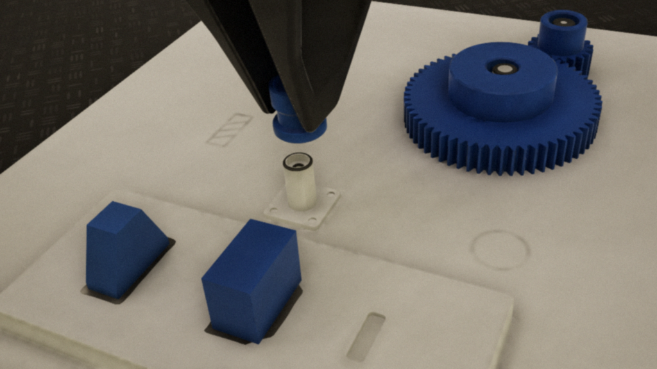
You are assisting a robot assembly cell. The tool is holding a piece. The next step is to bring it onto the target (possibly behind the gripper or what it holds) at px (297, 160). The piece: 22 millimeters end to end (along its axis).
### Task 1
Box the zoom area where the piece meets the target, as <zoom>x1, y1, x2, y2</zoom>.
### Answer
<zoom>250, 90, 350, 190</zoom>
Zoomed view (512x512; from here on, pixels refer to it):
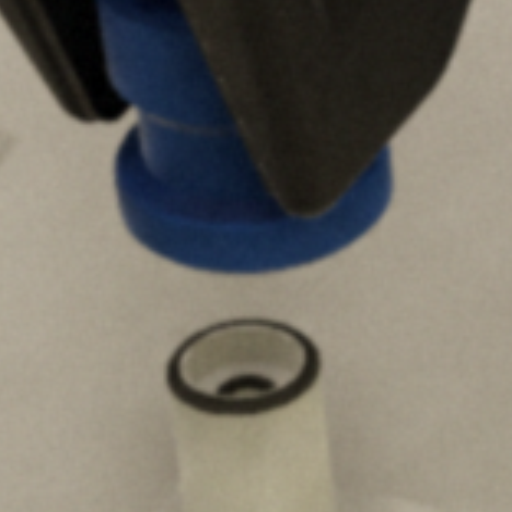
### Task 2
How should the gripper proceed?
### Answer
Move the piece 1.8 mm left and 2.5 mm toward the camera. Then guide it straight on.
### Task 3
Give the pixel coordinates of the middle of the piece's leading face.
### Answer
(256, 200)
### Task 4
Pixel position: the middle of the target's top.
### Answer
(242, 361)
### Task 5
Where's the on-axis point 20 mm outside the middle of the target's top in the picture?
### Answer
(204, 45)
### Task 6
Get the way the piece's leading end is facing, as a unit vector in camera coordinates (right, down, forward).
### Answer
[0.06, 0.78, 0.62]
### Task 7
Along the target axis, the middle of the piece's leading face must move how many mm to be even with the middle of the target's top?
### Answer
8.6 mm
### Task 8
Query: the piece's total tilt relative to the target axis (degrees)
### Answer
1 degree
